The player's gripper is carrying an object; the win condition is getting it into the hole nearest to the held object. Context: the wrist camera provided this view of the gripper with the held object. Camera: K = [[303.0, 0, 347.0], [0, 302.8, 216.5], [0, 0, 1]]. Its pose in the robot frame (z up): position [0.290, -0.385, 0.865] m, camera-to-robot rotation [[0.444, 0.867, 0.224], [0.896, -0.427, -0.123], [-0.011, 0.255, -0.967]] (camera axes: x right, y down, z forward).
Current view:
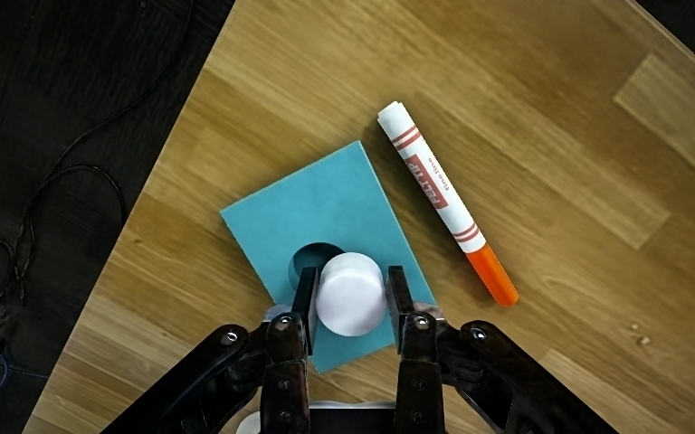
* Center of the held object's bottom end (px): (351, 281)
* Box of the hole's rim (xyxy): [287, 242, 354, 303]
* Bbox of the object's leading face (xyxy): [320, 252, 382, 309]
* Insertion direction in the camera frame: [0.01, -0.26, 0.97]
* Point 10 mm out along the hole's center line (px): (319, 282)
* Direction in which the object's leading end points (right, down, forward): [0.02, -0.25, 0.97]
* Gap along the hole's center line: 1.1 mm
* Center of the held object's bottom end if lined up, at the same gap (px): (320, 274)
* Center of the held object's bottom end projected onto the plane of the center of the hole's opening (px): (351, 280)
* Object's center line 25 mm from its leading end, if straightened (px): (351, 306)

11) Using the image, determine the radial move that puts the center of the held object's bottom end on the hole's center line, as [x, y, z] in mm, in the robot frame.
[-11.0, -13.1, 0.0]

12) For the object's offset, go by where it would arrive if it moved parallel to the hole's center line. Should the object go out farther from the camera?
No

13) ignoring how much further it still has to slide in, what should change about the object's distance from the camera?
make it closer

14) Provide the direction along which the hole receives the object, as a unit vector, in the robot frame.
[0.00, 0.00, -1.00]

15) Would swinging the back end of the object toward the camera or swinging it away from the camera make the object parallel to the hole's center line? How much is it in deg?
0°

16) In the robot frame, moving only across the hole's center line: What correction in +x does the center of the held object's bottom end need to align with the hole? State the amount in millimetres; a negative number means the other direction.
-11.0

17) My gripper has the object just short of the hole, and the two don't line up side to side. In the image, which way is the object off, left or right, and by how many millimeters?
Right, 17.0 mm
